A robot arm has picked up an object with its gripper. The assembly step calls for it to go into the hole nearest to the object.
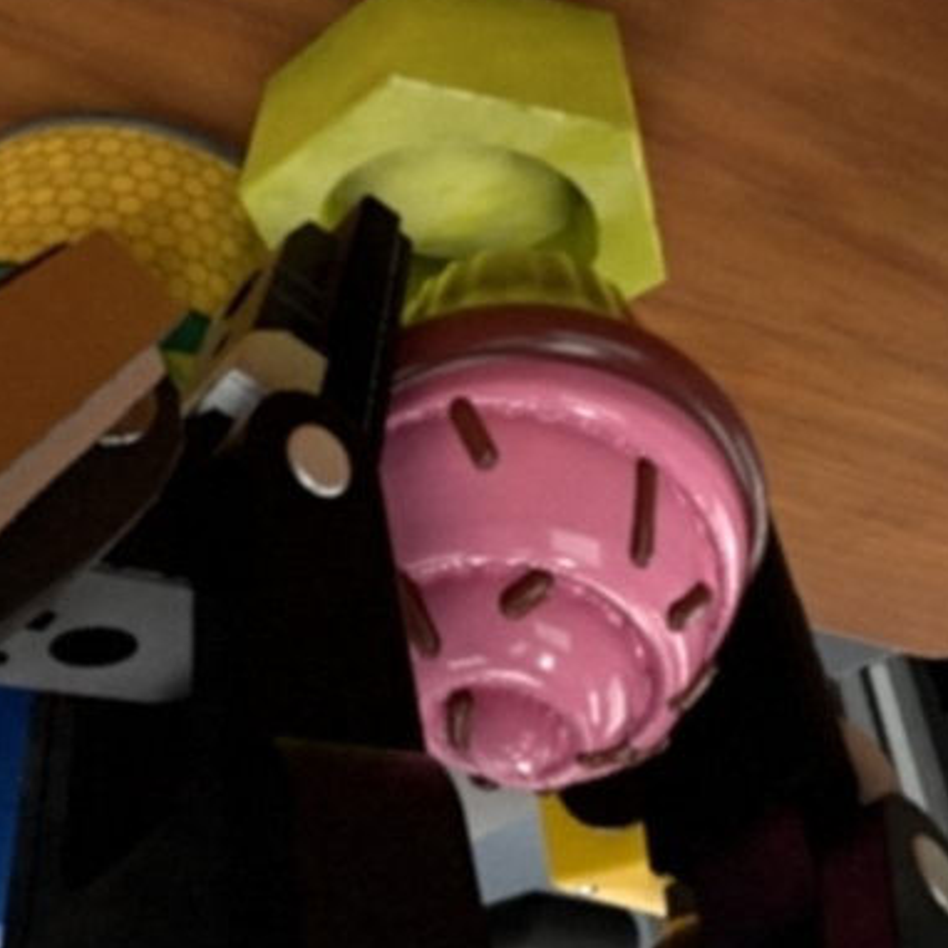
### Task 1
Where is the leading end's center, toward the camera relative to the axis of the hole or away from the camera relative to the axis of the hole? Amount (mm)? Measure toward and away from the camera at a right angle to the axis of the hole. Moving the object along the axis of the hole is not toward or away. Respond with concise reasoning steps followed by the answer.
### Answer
Leading end at (521, 348), hole at (457, 241)
Gap along the axis ≈ 12.6 mm
Pushed straight in, it lands at (518, 270)
Its miss has a component of 28.9 px away from the camera
Scale that way ≈ 4.44 px/mm
Offset = 28.9 / 4.44 = 6.5 mm
Answer: 6.5 mm away
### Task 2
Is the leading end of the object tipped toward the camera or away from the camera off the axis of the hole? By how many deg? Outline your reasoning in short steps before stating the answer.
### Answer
If it were straight, the object would be seen about 57° from end-on
It's seen about 39° from end-on
Its back end leans 57 - 39 = 18° toward the camera, so its leading end points away from the camera
Answer: 18° away
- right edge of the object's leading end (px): (646, 351)
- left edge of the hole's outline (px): (316, 240)
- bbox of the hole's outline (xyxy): [316, 141, 600, 324]
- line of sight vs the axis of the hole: 51°
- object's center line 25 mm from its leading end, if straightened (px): (527, 543)
